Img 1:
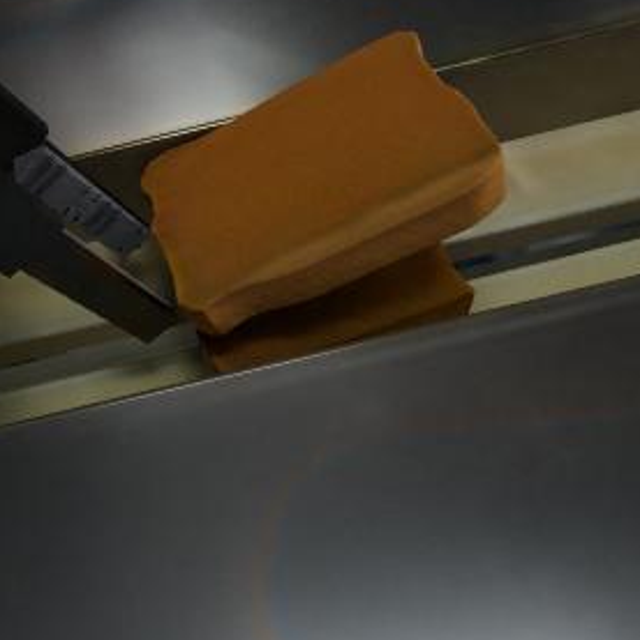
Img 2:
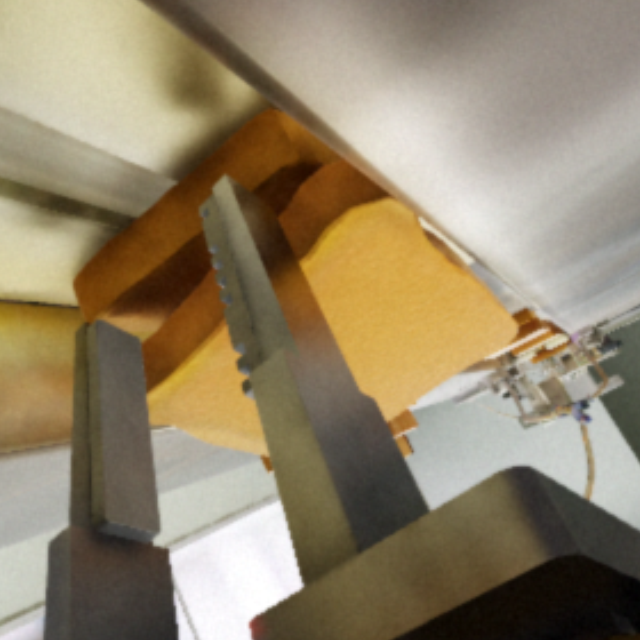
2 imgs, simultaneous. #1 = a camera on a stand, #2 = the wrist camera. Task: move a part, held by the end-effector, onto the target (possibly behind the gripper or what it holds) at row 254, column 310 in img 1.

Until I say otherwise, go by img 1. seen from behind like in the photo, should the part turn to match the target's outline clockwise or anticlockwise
anticlockwise

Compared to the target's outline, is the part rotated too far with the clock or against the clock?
with

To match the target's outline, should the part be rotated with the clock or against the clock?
against

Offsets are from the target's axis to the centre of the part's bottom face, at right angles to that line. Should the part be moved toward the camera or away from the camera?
toward the camera

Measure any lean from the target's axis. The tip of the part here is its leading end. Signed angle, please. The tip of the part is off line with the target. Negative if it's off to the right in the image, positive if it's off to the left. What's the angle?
-18°

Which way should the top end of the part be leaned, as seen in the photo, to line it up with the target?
Right
